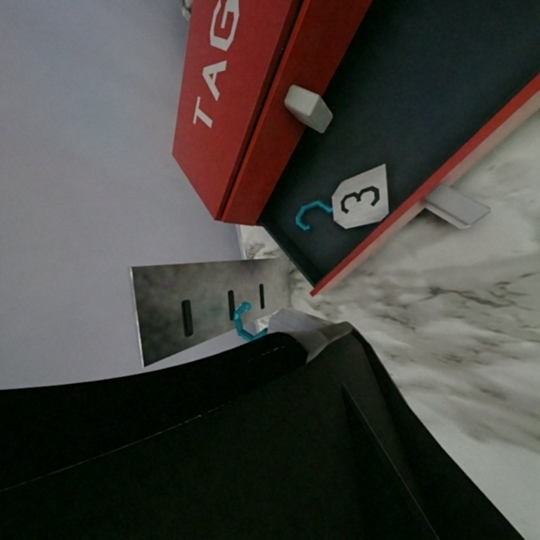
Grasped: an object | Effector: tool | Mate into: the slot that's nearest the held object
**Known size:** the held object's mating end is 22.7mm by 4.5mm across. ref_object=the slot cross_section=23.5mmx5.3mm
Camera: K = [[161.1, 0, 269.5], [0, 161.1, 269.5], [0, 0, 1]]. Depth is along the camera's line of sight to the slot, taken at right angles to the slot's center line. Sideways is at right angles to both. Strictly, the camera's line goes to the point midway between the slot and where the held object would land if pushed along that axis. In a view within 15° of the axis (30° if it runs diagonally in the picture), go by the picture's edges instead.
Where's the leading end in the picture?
(235,314)
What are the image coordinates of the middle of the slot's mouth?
(231,305)
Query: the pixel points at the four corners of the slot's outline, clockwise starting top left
(227,290), (233,289), (235,319), (229,321)
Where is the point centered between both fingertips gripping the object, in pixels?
(294,339)
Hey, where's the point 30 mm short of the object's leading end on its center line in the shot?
(263,330)
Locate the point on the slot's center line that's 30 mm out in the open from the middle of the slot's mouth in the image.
(258,312)
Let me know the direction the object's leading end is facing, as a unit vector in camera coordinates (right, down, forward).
[-0.69, -0.10, 0.72]
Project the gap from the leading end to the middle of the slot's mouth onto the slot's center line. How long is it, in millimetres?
10.4 mm
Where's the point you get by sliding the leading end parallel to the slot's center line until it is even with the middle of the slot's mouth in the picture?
(227,311)
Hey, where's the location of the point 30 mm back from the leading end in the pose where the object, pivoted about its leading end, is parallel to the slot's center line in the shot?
(265,325)
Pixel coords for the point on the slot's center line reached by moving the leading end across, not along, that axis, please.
(239,307)
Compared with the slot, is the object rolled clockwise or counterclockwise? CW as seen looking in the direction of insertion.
Clockwise
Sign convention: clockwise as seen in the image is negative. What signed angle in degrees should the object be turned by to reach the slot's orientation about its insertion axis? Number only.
11
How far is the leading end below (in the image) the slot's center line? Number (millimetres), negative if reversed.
+5.4
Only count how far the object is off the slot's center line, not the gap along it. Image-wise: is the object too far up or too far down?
Too far down
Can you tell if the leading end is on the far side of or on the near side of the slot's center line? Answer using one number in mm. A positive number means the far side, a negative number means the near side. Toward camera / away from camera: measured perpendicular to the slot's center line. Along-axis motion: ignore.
-1.4
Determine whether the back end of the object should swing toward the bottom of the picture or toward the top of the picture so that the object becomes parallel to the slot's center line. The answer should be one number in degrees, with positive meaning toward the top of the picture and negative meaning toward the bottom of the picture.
+6
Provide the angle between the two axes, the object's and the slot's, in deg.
6°
